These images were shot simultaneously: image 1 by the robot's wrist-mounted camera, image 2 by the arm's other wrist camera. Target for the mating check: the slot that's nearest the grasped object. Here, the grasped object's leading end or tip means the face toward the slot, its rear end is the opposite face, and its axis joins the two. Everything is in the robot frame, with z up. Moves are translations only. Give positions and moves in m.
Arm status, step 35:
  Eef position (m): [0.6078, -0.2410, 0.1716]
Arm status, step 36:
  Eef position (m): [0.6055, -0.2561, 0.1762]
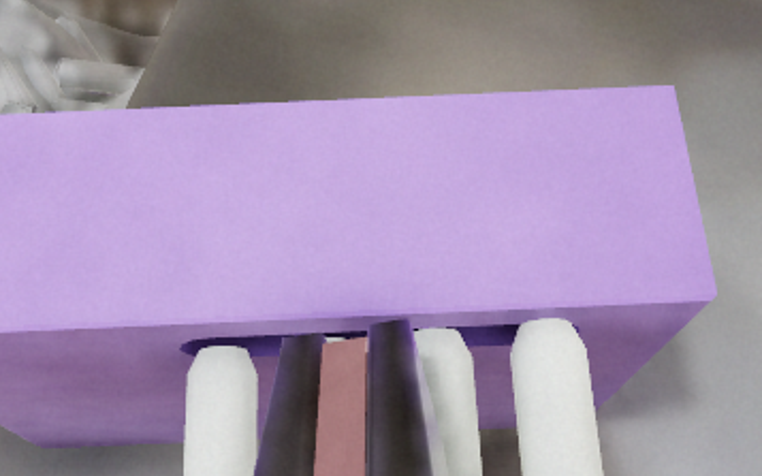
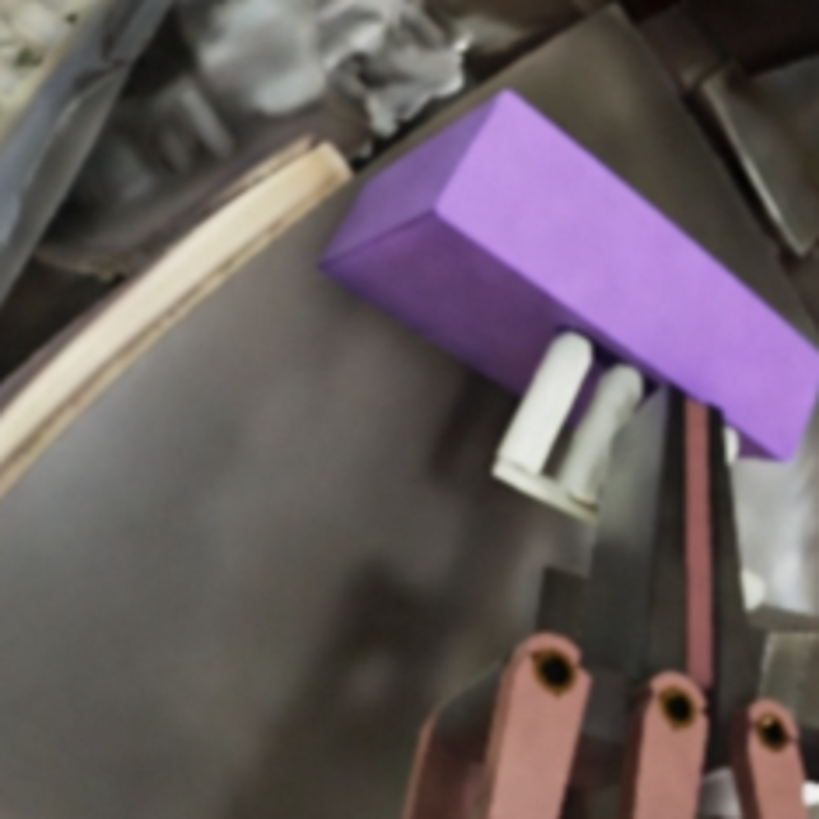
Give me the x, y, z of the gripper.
[0.6055, -0.2561, 0.1762]

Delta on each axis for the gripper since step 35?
[-0.0023, -0.0151, 0.0046]
